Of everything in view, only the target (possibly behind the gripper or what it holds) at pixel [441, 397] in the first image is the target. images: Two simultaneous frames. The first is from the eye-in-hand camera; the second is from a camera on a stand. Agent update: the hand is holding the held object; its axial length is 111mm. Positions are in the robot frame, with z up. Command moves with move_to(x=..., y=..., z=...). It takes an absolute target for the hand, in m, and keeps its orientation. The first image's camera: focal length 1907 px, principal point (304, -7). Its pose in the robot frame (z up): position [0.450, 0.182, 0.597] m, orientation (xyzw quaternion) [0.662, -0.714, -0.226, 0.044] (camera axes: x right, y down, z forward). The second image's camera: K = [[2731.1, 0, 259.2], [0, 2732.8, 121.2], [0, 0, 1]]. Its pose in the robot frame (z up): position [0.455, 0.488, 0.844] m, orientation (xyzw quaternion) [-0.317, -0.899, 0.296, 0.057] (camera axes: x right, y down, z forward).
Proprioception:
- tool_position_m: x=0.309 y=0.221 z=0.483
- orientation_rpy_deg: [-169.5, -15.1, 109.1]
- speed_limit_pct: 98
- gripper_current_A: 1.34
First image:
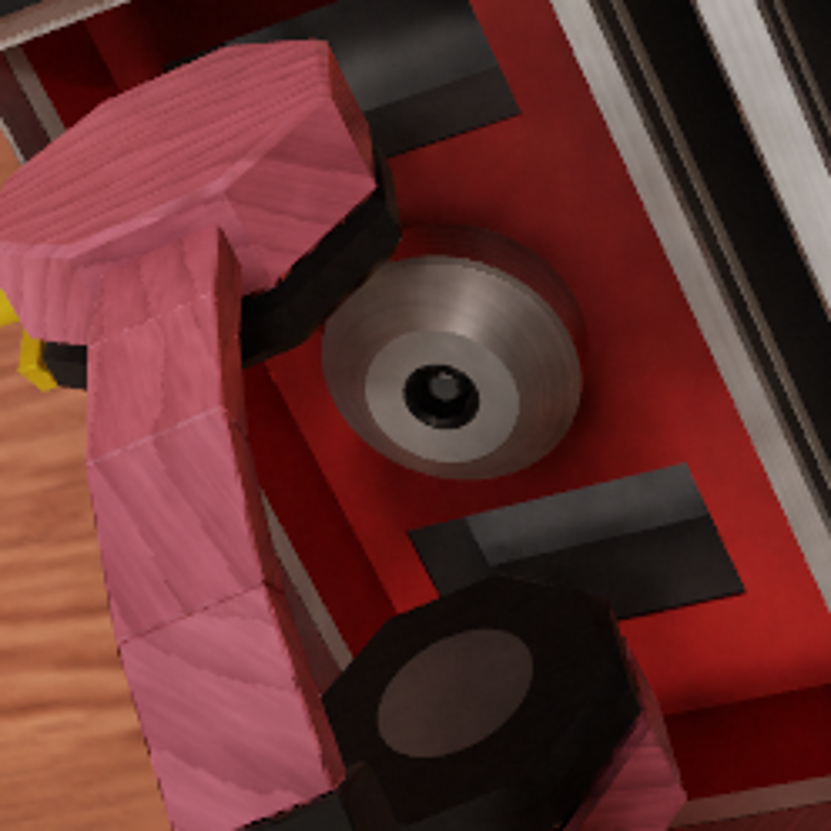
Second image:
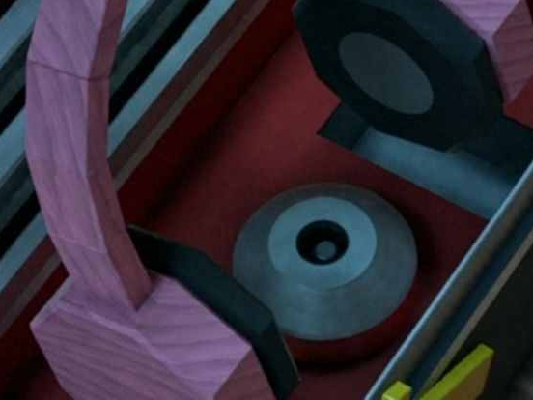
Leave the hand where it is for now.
move_to(x=0.309, y=0.221, z=0.483)
